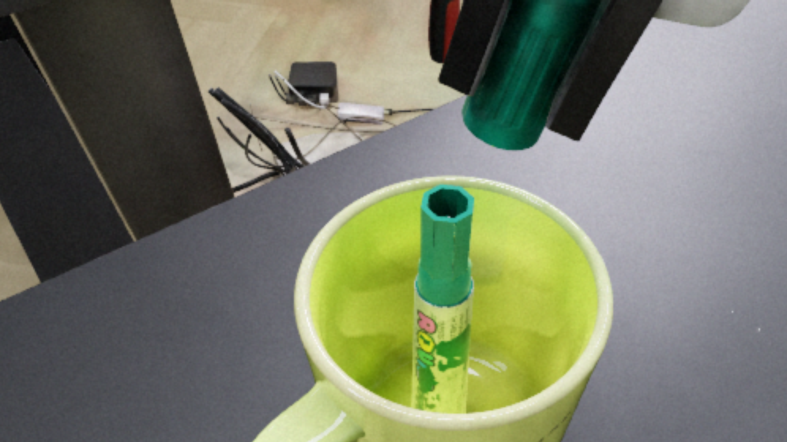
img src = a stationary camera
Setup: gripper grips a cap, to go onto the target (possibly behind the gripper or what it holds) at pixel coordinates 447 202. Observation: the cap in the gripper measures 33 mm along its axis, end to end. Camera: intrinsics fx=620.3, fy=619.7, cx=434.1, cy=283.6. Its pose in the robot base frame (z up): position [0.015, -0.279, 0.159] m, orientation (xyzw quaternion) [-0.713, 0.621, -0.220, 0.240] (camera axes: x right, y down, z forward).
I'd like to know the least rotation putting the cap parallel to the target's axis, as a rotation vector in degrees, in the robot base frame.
[-14, 1, 0]

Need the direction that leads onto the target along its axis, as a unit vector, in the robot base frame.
[0.00, 0.00, -1.00]

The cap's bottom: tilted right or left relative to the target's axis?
Left

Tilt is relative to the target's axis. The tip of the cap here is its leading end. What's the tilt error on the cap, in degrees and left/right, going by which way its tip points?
14° left

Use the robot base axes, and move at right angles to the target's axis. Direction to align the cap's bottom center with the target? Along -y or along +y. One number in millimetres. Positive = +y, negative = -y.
10.1

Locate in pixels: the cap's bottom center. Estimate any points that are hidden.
[500, 122]

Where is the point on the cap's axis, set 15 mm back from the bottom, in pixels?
[526, 60]

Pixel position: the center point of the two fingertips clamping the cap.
[516, 83]

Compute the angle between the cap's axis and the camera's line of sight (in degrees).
53

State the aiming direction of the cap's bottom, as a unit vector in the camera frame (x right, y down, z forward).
[-0.25, 0.56, 0.79]

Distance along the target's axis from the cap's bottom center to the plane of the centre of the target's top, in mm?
23.1 mm

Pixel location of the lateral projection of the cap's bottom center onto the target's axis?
[451, 122]

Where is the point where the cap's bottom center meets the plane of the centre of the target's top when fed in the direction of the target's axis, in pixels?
[490, 202]

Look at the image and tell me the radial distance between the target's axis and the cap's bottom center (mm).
10.2
